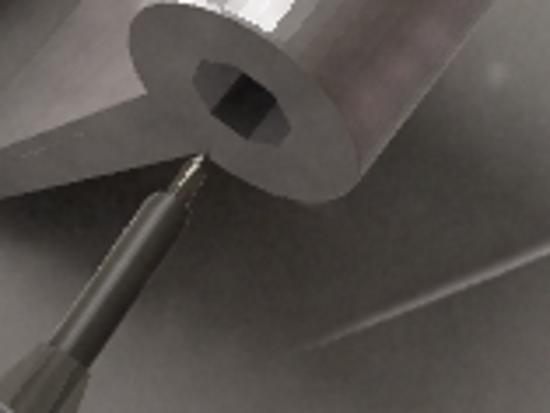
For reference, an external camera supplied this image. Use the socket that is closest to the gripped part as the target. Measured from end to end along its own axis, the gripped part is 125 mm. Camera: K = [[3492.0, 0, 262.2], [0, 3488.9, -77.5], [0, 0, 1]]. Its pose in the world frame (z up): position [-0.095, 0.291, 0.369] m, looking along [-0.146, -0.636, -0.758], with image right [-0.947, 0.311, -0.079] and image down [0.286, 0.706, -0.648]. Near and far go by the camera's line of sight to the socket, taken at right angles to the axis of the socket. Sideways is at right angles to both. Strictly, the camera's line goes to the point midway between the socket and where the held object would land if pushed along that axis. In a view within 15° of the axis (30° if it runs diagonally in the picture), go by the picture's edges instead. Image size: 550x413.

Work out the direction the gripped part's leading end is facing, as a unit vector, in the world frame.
[-0.78, -0.60, 0.19]
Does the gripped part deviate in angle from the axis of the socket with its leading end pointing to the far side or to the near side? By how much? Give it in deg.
10° to the near side
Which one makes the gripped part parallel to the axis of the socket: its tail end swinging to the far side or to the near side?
Near side
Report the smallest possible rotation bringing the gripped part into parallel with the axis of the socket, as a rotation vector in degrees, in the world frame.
[7, -9, 1]
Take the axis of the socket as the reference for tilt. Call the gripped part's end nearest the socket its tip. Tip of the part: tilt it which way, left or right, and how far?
4° to the right
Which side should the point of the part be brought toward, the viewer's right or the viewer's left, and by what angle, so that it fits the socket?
The viewer's right, 4°
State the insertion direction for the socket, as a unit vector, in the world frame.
[-0.79, -0.62, 0.00]
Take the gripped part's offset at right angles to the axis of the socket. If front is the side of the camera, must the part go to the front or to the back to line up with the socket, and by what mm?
To the front, 6.1 mm.
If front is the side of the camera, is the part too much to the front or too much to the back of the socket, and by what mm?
Too much to the back, 6.1 mm.
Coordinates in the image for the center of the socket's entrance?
(240, 103)
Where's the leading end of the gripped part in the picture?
(211, 148)
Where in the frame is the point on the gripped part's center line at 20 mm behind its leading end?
(114, 288)
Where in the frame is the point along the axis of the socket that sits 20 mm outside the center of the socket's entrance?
(140, 227)
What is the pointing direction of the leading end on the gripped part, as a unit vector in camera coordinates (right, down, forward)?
[0.54, -0.77, 0.35]
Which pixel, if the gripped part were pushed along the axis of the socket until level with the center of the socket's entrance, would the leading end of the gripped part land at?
(229, 126)
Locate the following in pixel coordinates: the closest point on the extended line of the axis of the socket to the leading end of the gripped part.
(222, 125)
